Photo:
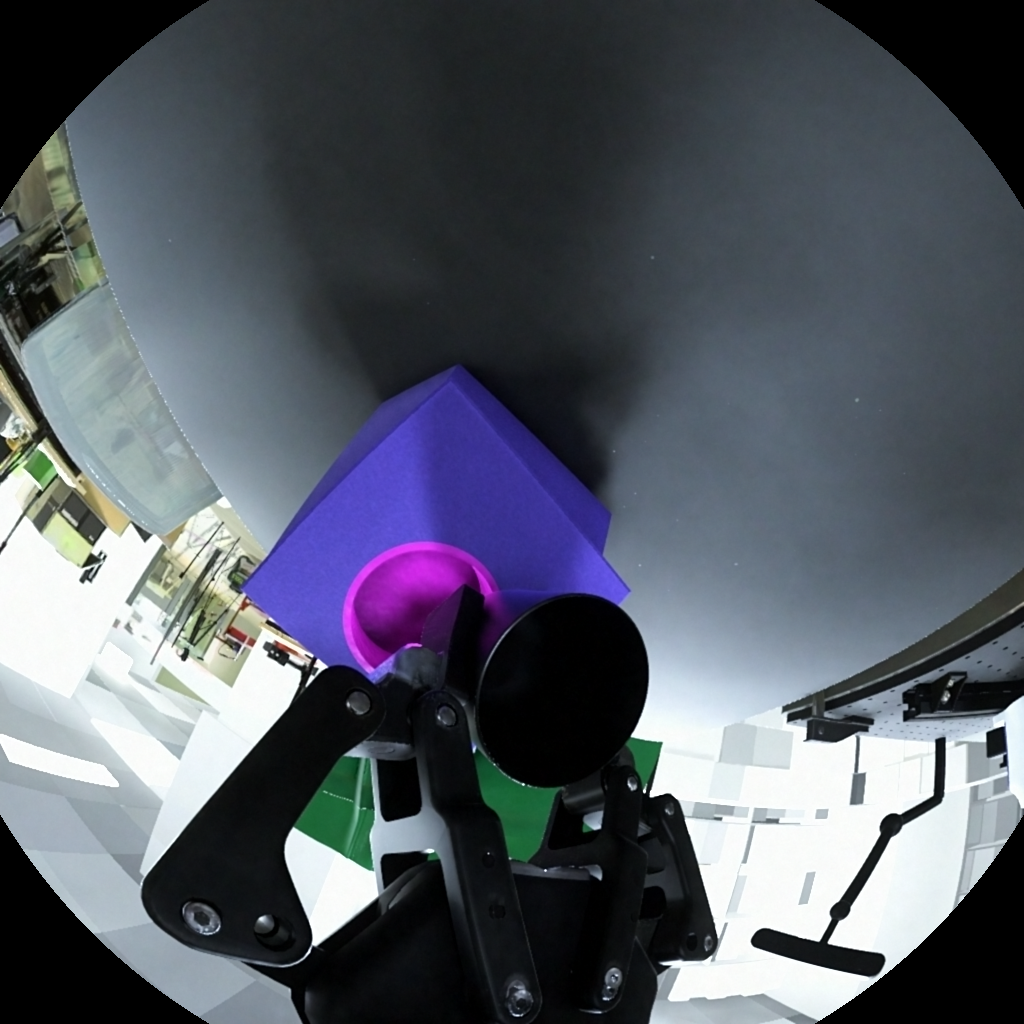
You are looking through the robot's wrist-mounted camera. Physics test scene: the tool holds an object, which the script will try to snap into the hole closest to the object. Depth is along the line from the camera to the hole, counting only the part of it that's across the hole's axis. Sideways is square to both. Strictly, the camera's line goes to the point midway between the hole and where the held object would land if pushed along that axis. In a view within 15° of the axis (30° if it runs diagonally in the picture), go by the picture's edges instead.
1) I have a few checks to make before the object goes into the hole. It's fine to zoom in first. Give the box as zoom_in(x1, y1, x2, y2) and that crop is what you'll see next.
zoom_in(270, 430, 690, 850)
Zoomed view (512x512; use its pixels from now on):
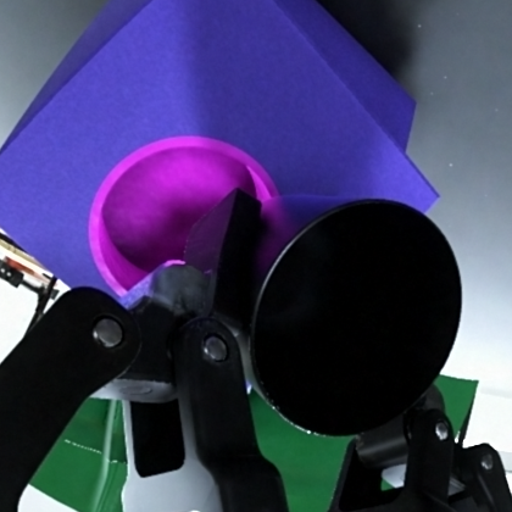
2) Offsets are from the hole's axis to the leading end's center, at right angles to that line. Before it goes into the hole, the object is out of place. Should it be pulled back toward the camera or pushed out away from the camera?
Pulled back
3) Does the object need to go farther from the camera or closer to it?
Closer to the camera, by 21.0 mm.
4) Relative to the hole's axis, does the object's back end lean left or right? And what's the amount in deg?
12 degrees right
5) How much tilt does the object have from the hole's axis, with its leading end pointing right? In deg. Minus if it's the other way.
-12
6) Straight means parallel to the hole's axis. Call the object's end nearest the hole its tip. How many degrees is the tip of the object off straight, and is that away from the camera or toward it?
11°, away from the camera
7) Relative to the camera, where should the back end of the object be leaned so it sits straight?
Away from the camera
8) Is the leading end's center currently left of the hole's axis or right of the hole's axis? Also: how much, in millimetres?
15.6 mm right
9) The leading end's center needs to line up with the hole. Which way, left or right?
Left
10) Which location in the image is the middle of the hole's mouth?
(189,234)
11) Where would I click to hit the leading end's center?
(269,277)
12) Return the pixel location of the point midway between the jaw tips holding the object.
(309,254)
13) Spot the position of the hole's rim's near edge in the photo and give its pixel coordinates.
(150,153)
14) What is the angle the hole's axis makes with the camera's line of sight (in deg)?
23
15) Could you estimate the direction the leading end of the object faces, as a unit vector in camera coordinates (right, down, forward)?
[-0.43, 0.13, 0.89]
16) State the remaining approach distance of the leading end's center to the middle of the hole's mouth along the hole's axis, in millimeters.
5.9 mm
